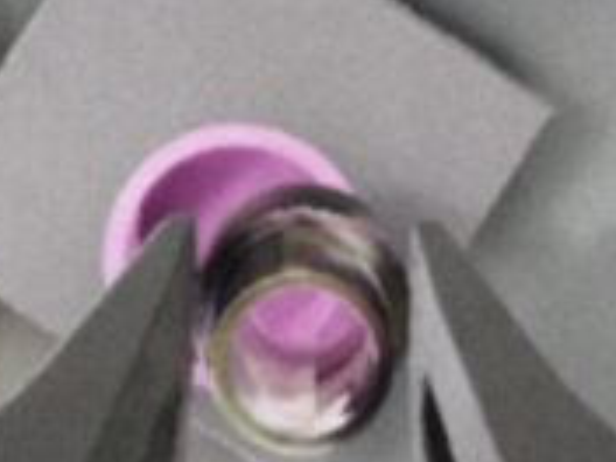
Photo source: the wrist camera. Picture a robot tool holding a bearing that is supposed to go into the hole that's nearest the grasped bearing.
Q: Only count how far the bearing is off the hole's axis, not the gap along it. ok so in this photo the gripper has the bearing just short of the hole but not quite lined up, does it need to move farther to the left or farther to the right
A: farther to the left
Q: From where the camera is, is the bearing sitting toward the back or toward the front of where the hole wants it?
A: front
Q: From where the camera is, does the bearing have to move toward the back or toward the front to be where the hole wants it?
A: back
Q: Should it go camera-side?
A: No.
